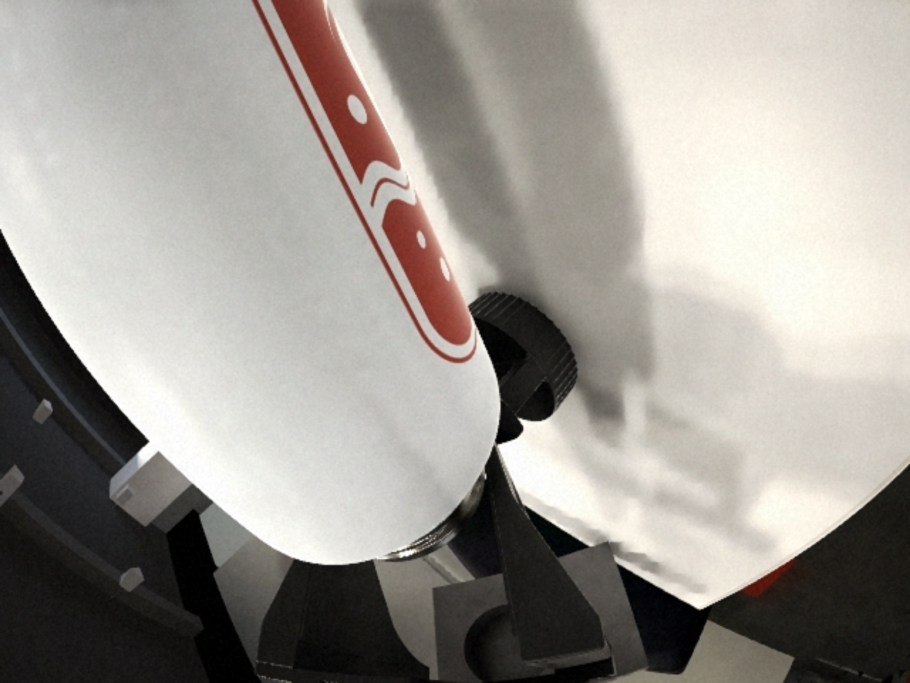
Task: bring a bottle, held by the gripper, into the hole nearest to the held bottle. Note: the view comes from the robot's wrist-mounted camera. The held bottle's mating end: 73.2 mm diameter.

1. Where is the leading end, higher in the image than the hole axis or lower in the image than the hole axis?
higher

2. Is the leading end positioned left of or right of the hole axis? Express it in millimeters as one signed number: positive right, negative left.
22.0

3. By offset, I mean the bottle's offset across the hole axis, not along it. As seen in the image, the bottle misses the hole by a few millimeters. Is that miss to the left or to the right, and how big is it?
To the right, 22.0 mm

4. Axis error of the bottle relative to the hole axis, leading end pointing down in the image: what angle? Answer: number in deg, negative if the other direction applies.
1

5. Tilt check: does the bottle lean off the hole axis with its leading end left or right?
right

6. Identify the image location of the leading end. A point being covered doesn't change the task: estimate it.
(410, 490)

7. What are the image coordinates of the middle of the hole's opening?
(507, 645)

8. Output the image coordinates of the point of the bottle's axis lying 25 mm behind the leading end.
(376, 449)

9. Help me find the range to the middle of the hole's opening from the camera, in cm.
35.3 cm

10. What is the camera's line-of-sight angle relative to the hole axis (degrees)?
17

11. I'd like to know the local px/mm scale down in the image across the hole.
1.1

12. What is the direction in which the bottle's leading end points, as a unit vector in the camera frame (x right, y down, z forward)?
[0.37, 0.77, 0.52]

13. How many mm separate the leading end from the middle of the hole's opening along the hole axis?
Unclear at this size: about 220 to 256 mm. A closer look would settle it.

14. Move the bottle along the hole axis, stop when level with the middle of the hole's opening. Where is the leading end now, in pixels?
(532, 623)
